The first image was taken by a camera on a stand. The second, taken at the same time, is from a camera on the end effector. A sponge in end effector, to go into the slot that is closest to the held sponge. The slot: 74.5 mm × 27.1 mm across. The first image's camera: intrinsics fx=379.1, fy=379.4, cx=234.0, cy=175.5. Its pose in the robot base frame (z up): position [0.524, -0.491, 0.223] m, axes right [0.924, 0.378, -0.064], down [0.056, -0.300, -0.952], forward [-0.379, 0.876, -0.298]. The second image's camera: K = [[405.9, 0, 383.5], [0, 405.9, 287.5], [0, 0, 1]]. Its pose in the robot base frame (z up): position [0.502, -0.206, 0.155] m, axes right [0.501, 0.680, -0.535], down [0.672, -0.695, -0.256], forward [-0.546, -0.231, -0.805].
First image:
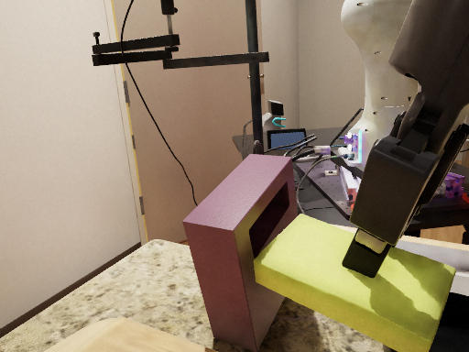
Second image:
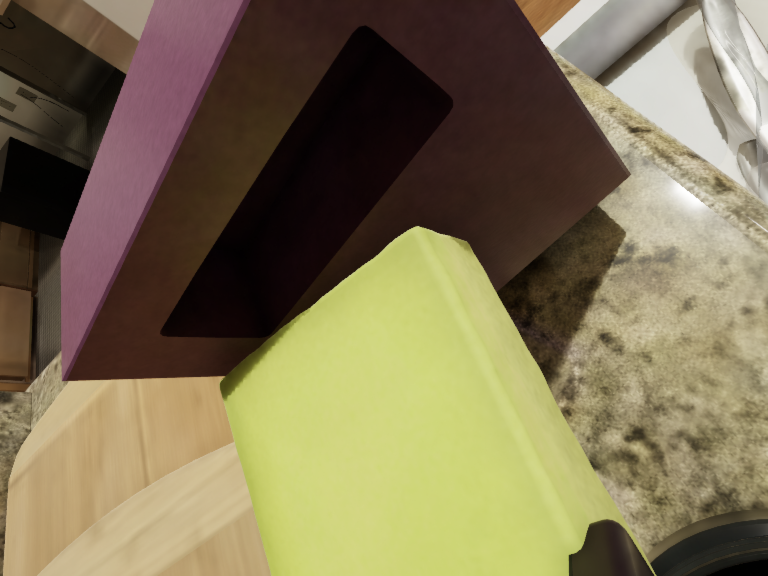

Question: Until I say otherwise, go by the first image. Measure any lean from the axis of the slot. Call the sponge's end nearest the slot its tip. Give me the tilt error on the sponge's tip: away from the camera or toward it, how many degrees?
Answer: Away from the camera, 3°

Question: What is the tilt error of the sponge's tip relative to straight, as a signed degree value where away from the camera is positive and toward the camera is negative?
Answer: +3°

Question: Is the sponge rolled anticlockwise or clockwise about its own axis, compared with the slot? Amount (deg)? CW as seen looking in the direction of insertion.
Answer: Clockwise, 1°

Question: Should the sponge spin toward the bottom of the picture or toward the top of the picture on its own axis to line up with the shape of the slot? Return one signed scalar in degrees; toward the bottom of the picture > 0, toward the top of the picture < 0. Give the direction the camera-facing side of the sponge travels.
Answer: 1

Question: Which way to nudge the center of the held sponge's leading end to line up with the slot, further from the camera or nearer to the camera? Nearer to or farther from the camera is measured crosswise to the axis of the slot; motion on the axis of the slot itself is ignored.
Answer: Further

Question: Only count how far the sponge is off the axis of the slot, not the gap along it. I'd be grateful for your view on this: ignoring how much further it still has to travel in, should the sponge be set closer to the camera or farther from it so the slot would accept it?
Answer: farther

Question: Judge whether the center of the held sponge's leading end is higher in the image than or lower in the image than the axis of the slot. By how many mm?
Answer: Lower, 20 mm

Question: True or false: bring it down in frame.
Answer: False
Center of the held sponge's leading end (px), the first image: (277, 244)
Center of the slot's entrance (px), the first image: (271, 216)
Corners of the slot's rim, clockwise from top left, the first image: (286, 179), (289, 206), (253, 260), (248, 230)
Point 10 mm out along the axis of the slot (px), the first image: (283, 218)
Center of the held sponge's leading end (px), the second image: (328, 313)
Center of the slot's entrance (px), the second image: (295, 229)
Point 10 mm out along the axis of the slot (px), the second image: (311, 265)
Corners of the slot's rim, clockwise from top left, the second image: (355, 13), (459, 104), (265, 340), (157, 335)
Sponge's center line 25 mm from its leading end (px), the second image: (368, 417)
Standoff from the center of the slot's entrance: 9 mm
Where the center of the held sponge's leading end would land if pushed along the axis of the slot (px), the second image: (316, 284)
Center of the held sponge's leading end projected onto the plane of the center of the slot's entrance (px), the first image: (266, 242)

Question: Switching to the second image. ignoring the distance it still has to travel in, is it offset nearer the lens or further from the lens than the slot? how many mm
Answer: further from the lens, 20 mm

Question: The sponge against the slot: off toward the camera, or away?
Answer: away
